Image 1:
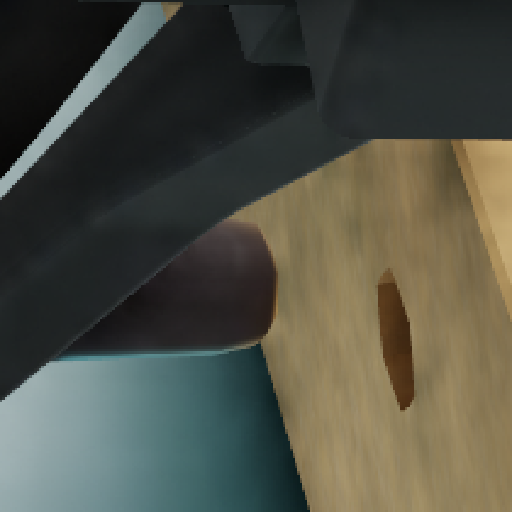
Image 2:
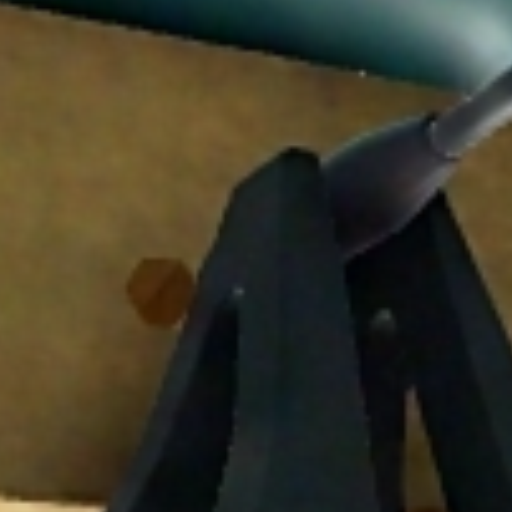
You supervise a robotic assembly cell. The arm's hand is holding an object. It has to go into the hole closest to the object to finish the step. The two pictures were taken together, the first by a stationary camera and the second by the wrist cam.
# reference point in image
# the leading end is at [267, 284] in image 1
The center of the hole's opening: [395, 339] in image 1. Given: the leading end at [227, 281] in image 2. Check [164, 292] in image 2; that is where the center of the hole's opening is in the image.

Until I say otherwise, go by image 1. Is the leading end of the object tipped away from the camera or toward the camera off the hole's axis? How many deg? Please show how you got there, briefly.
Leading end at [267, 284]
10 mm back along its center line: [133, 289]
If it were straight, that would be at [132, 305]
The difference has a component of 1.8 px toward the camera
At about 2.21 px/mm, that's 1.8 / 2.21 = 0.8 mm
Its back end leans asin(0.8 / 10) = 5° that way, so its leading end points away from the camera
=> 5 degrees away
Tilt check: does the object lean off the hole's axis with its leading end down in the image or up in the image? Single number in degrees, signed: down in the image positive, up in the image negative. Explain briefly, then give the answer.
Leading end at [267, 284]
10 mm back along its center line: [133, 289]
If it were straight, that would be at [132, 305]
The difference has a component of 15.1 px up in the image
At about 13.92 px/mm, that's 15.1 / 13.92 = 1.1 mm
Its back end leans asin(1.1 / 10) = 6° that way, so its leading end points down in the image
=> 6
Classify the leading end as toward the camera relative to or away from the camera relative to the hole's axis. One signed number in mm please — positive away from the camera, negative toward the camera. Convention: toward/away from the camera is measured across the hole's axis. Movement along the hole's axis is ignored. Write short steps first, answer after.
Image 1: leading end at [267, 284], hole at [395, 339]
Image 2: leading end at [227, 281], hole at [164, 292]
Let g be the gap along the axis, d the offset away from image 1's camera, and s the offset downward in image 1
s ≈ -5.3 mm
In image 1 it looks 8.6 mm out along the axis: 0.98 g + 0.21 d = 8.6
In image 2 it looks 6.3 mm out along the axis: 0.47 g + 0.88 d + 0.02 s = 6.3
Solving: g = 8.1 mm, d = 2.9 mm
=> 2.9
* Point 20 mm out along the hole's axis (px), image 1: [124, 381]
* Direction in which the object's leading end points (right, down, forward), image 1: [0.95, -0.03, 0.32]
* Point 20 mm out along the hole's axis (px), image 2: [214, 231]
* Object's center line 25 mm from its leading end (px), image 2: [312, 226]
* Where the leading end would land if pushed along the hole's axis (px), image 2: [206, 303]
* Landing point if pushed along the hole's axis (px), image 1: [376, 268]
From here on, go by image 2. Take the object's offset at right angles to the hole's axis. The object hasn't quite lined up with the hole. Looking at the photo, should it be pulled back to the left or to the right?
It should be pulled back to the left.
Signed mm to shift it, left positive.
6.0 mm
